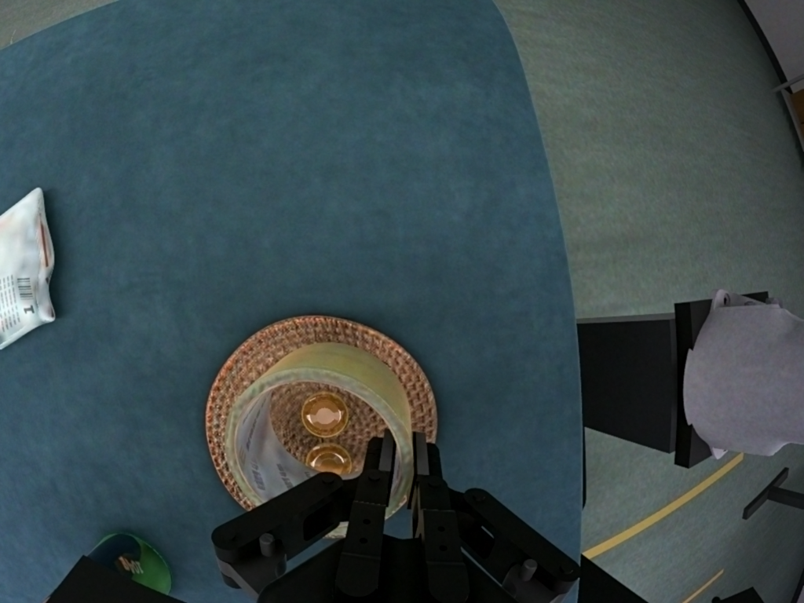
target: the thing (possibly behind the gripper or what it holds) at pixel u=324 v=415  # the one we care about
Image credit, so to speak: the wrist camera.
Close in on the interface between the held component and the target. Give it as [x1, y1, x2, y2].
[190, 350, 420, 580]
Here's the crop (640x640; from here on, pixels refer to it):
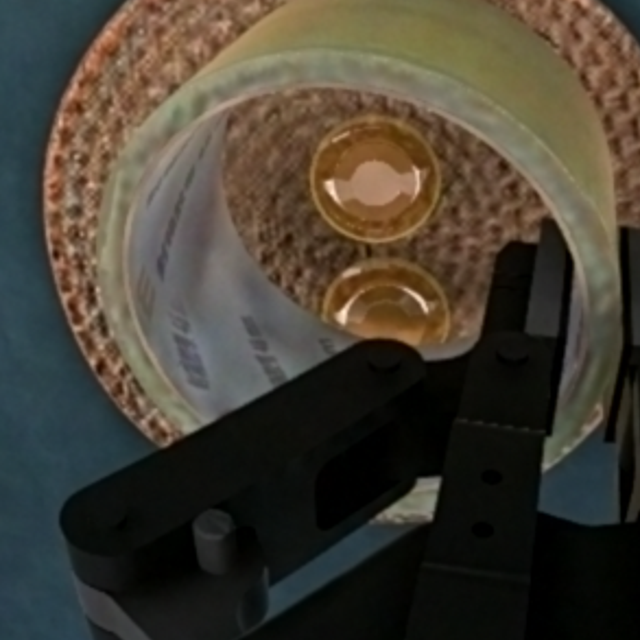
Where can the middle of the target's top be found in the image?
(375, 182)
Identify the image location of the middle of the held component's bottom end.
(397, 187)
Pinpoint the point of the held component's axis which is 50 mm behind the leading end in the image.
(349, 301)
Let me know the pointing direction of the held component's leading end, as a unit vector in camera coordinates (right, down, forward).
[0.00, -0.10, 0.99]
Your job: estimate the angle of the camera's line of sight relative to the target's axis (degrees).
13°
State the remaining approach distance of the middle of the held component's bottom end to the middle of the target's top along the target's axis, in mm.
Unclear from nearly end-on: roughly 14 to 40 mm. A side view would help.
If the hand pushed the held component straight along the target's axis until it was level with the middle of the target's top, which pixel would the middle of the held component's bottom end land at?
(395, 165)
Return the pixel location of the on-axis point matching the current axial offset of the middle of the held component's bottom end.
(376, 205)
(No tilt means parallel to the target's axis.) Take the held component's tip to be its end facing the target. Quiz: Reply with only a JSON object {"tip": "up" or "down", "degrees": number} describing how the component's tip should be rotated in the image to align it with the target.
{"tip": "down", "degrees": 10}
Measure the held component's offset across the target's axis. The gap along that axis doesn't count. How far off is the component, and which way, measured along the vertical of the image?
4 mm toward the top
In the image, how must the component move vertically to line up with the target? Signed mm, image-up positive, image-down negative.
-4 mm
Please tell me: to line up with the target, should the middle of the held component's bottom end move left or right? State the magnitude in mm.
left, 5 mm
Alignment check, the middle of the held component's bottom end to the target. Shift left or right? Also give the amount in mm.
left, 5 mm
